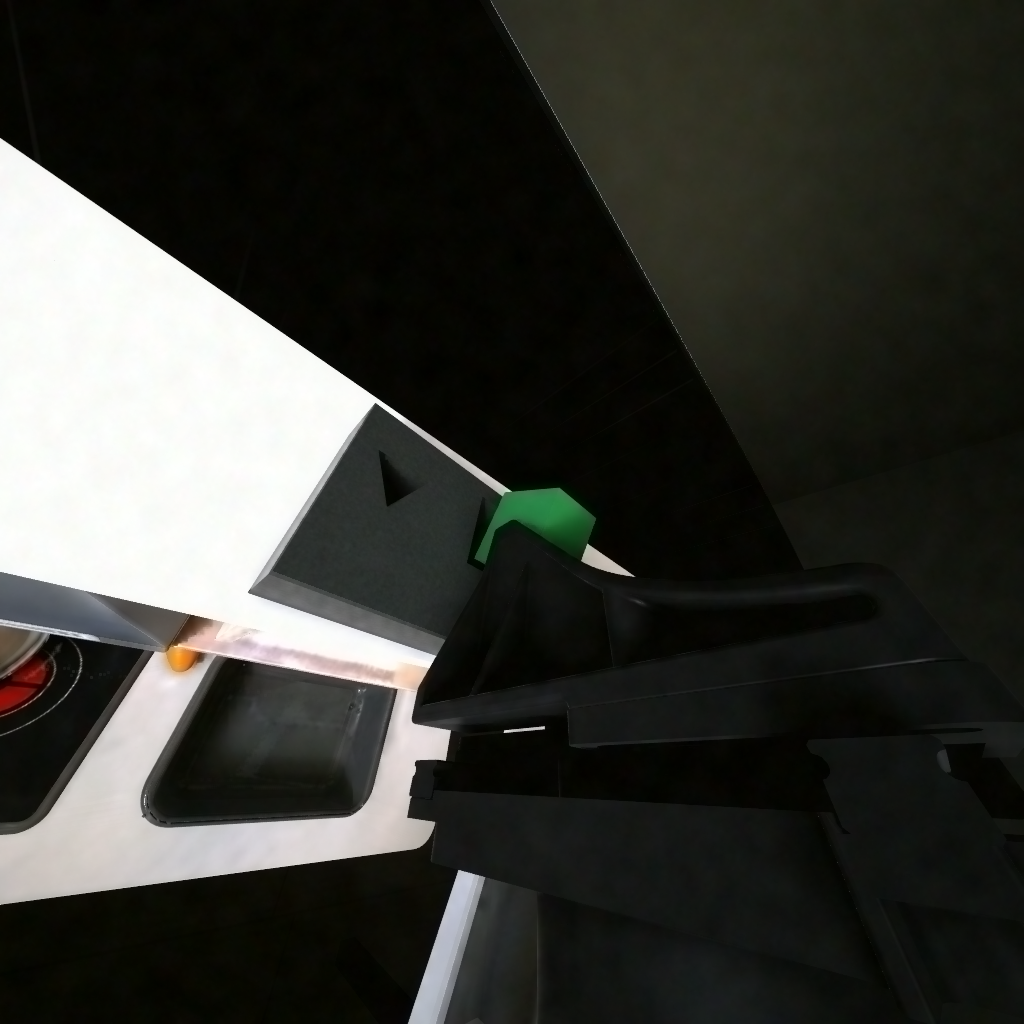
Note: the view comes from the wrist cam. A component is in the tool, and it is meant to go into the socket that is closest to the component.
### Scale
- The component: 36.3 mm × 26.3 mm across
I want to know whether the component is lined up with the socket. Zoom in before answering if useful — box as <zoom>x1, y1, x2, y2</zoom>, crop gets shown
<zoom>430, 440, 590, 600</zoom>
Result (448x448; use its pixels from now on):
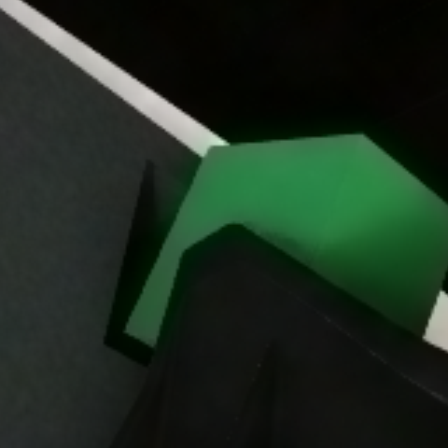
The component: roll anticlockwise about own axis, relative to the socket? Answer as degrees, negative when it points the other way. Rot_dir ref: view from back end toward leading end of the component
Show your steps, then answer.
Across its leading end, its midline runs from [180, 362] to [259, 182]
Matched to the socket, that would run from [179, 362] to [260, 183]
So it's rolled about 1° anticlockwise
So: 1
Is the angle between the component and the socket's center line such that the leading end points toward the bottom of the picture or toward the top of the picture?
up
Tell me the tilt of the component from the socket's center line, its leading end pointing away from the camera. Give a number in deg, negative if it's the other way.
17
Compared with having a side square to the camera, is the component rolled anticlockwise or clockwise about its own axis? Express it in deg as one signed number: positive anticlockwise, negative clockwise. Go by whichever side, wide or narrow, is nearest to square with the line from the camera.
-22
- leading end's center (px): [221, 269]
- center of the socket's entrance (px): [187, 282]
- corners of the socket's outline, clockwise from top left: [147, 158], [253, 233], [229, 412], [103, 343]
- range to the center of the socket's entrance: 17.3 cm
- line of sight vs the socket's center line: 47°
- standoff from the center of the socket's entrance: 8.8 mm
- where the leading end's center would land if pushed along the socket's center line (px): [188, 283]
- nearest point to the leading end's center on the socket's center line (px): [220, 268]
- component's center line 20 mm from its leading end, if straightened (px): [305, 234]
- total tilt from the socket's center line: 23°
